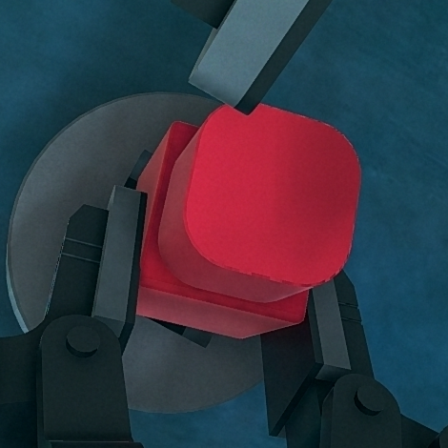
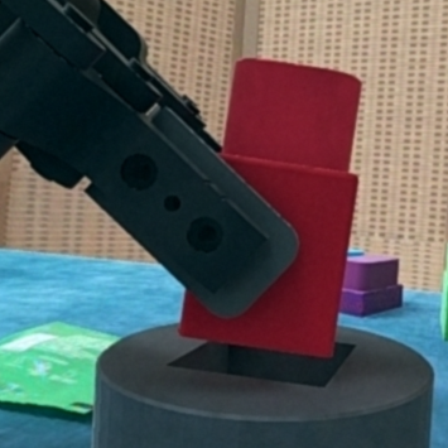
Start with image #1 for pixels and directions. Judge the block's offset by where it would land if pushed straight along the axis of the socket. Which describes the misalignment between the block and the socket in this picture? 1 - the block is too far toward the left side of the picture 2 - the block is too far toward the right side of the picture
2
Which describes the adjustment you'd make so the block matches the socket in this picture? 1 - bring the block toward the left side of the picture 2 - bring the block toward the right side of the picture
1
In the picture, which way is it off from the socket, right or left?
right
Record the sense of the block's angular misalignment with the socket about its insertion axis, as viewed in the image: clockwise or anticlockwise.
anticlockwise
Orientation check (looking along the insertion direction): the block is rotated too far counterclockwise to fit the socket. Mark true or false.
True
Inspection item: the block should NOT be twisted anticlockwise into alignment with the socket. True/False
True
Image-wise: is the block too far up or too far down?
Too far down
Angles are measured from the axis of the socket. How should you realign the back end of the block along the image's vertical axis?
Tilt it down
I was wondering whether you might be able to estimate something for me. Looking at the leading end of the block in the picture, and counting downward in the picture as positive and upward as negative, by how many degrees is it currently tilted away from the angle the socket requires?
+5°
